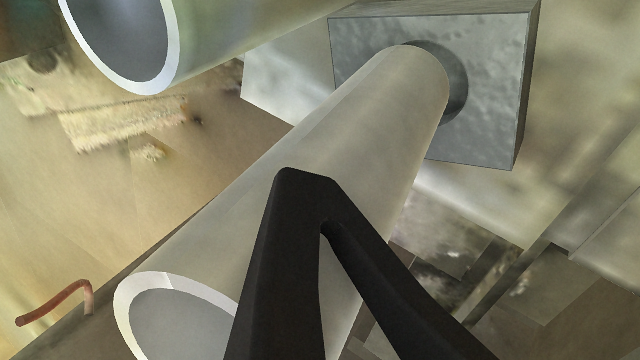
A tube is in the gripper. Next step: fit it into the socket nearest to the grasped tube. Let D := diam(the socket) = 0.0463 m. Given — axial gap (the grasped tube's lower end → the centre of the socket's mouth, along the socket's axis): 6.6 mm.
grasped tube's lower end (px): [402, 90]
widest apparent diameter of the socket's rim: 92 px
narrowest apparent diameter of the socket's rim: 86 px
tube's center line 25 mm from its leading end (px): [390, 108]
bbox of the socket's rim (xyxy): [379, 39, 468, 128]
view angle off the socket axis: 27°
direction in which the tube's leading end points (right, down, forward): [0.39, -0.49, 0.78]
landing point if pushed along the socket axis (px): [407, 86]

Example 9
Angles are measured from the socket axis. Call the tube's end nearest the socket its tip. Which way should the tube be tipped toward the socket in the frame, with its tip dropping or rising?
rising

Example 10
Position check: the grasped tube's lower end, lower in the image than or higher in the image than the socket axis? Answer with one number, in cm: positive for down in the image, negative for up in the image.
0.16

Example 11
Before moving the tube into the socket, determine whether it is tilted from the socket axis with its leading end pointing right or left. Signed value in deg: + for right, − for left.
-7
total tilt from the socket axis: 8°
